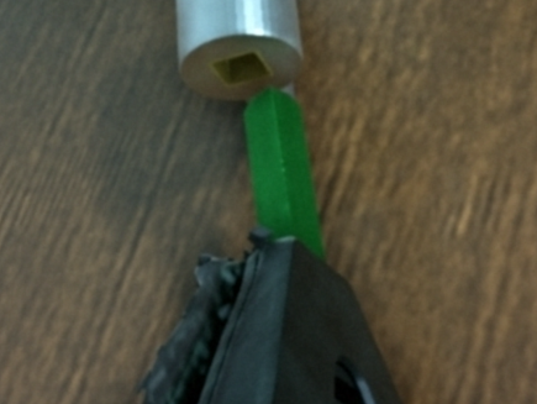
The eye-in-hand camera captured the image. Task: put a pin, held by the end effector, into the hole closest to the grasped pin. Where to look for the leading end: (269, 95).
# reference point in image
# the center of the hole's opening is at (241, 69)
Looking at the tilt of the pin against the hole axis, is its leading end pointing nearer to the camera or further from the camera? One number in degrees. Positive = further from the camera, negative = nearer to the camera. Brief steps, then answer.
If it were straight, the pin would be seen about 59° from end-on
It's seen about 60° from end-on
Its back end leans 60 - 59 = 1° further from the camera, so its leading end points nearer to the camera
So: -1
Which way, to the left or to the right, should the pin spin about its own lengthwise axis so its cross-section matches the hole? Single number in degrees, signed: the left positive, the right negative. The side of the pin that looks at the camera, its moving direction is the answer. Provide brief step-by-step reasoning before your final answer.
Across its leading end, its midline runs from (257, 102) to (282, 87)
Matched to the hole, that would run from (253, 99) to (286, 90)
So it's rolled about 27° to the left
So: -27
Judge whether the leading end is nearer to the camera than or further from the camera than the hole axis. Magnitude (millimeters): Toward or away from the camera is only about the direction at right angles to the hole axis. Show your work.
Leading end at (269, 95), hole at (241, 69)
Gap along the axis ≈ 5.0 mm
Pushed straight in, it lands at (267, 65)
Its miss has a component of 1.0 px nearer to the camera
Scale that way ≈ 3.69 px/mm
Offset = 1.0 / 3.69 = 0.3 mm
So: nearer, 0.3 mm
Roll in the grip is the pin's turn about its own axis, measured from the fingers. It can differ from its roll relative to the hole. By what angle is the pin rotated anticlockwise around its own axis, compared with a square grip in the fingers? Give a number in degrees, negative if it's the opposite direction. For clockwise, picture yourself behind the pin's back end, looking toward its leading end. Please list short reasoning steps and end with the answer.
Across its leading end, its midline runs from (257, 102) to (282, 87)
Square in the fingers, that would run from (255, 101) to (284, 88)
So it's rolled about 12° anticlockwise
So: 12
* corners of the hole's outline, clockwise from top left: (210, 63), (254, 51), (270, 74), (228, 85)
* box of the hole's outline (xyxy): [210, 51, 270, 85]
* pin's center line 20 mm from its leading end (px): (288, 224)
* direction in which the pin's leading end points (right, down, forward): [-0.08, -0.86, 0.50]
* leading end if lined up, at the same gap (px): (243, 98)
